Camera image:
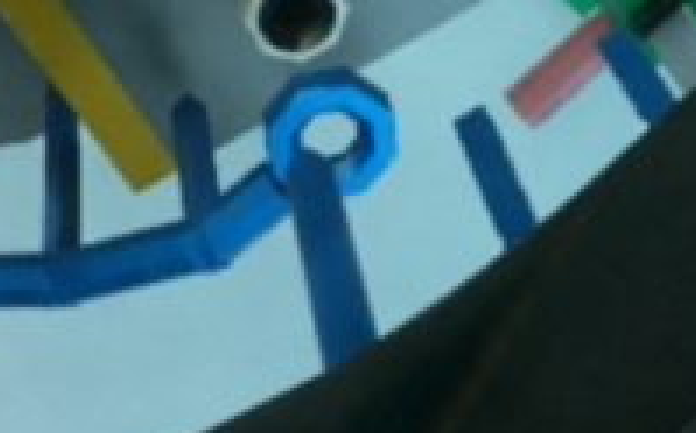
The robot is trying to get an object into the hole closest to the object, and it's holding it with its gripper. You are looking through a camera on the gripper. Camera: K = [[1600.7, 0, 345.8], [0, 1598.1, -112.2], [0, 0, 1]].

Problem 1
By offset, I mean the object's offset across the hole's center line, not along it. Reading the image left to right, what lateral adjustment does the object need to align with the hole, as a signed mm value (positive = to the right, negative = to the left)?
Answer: +3 mm
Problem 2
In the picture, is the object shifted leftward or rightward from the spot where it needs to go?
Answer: It's shifted leftward.
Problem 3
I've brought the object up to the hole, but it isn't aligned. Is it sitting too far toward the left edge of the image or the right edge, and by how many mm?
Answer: The left edge, 3 mm
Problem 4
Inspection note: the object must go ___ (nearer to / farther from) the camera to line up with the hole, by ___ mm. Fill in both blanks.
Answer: Farther from, 4 mm
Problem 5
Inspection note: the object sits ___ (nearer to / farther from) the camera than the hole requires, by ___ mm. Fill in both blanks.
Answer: Nearer to, 4 mm
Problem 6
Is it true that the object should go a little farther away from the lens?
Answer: Yes
